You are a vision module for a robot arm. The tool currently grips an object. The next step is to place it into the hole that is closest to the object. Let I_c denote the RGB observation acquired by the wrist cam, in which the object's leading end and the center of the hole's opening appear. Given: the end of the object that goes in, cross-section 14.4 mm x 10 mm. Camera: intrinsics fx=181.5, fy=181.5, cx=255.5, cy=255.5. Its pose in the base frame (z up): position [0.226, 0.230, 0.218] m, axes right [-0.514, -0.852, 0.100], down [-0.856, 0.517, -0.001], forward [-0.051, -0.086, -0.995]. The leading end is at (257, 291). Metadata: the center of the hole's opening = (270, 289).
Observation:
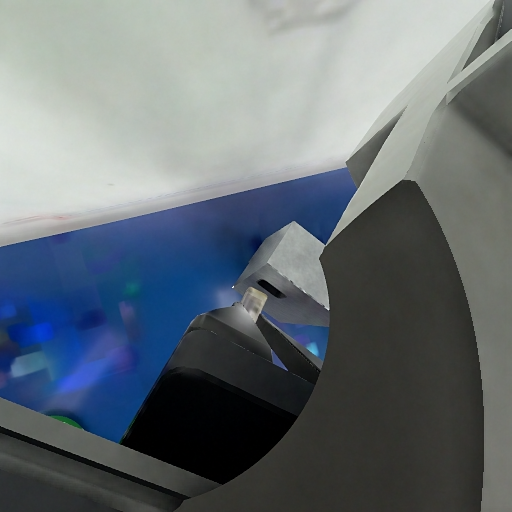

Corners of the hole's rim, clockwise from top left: (256, 282), (263, 278), (287, 296), (277, 298)
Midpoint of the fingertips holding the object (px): (245, 316)
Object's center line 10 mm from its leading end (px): (251, 305)
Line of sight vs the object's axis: 75.0 degrees
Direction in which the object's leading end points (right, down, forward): [0.42, -0.81, 0.42]
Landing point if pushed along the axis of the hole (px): (262, 283)
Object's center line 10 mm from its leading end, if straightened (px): (249, 304)
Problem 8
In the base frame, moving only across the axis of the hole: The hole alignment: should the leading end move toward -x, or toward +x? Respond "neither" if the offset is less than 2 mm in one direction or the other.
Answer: -x
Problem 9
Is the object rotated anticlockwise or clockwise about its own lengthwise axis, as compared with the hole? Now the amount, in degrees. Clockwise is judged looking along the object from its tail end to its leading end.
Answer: Anticlockwise, 6.6 degrees
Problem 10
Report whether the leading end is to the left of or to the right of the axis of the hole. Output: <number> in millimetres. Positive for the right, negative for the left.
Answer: -6.7
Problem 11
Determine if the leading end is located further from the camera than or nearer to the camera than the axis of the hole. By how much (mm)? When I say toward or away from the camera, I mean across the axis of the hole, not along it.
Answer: Nearer, 1.1 mm
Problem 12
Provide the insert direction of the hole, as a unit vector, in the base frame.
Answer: [0.35, -0.86, -0.36]
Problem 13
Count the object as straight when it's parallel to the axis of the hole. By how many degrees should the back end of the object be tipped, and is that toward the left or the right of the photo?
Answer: 6.6°, toward the left.
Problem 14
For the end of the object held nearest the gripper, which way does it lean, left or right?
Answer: right
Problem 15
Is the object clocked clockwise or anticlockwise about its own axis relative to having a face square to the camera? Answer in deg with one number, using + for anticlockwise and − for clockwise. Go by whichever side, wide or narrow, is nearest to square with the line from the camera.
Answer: -7.1
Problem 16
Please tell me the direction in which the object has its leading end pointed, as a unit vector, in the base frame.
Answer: [0.45, -0.81, -0.37]
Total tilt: 6.7 degrees
